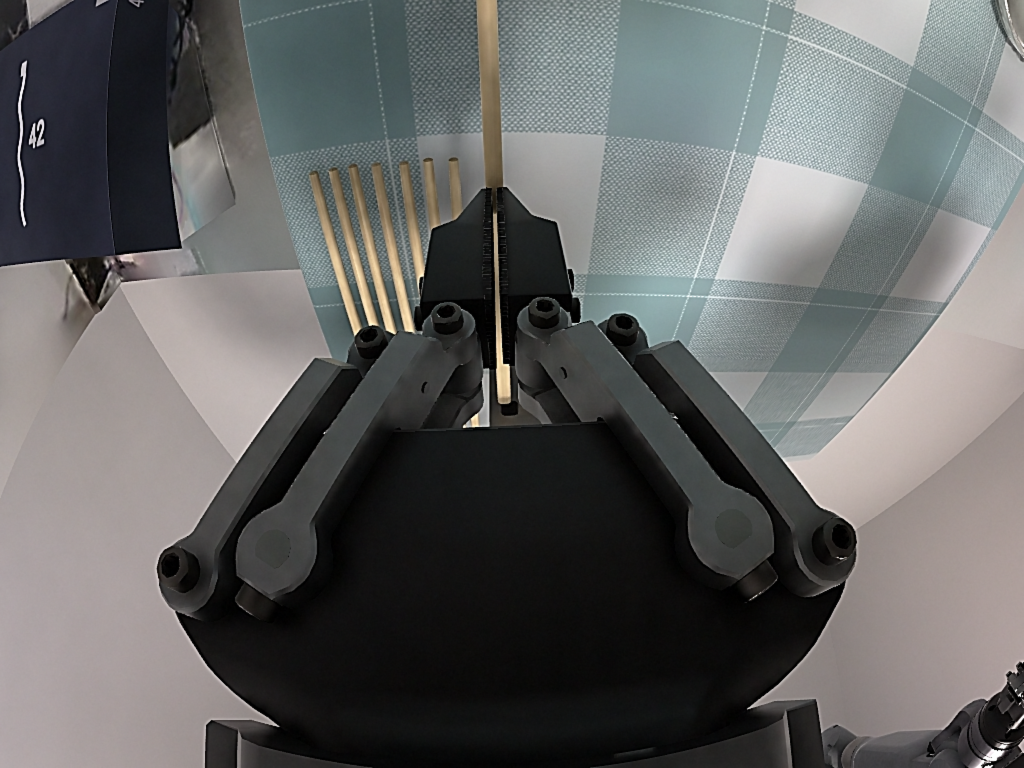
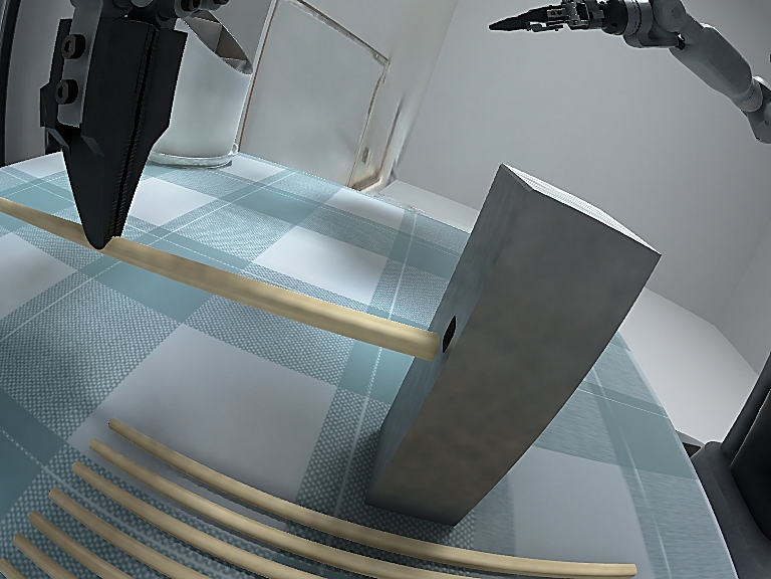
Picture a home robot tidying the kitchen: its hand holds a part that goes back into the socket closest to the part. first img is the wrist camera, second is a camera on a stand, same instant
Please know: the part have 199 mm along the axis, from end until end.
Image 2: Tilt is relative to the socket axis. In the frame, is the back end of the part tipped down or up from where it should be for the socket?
down
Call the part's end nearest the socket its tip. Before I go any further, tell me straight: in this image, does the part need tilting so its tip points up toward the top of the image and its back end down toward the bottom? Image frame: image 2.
No
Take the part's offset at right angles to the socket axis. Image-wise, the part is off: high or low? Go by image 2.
Low
